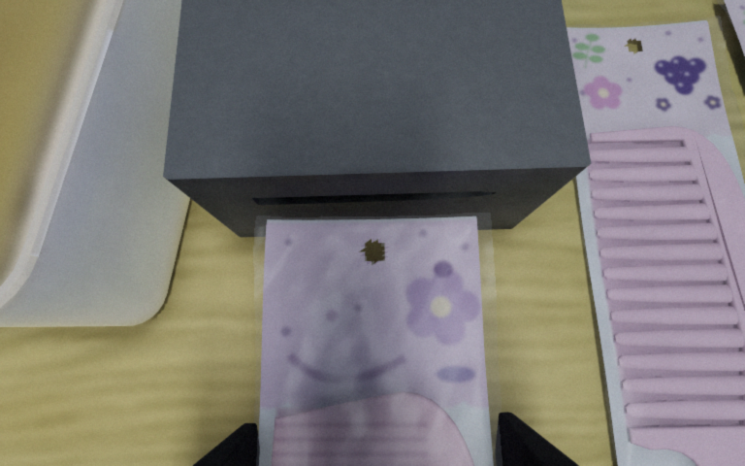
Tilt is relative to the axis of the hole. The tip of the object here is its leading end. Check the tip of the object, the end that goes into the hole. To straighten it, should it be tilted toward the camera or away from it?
Away from it
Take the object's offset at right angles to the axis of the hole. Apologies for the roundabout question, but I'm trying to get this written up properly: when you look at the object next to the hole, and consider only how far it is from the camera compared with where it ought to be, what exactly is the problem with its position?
It's too far from the camera
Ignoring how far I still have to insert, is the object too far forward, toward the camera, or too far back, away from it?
It's too far back.
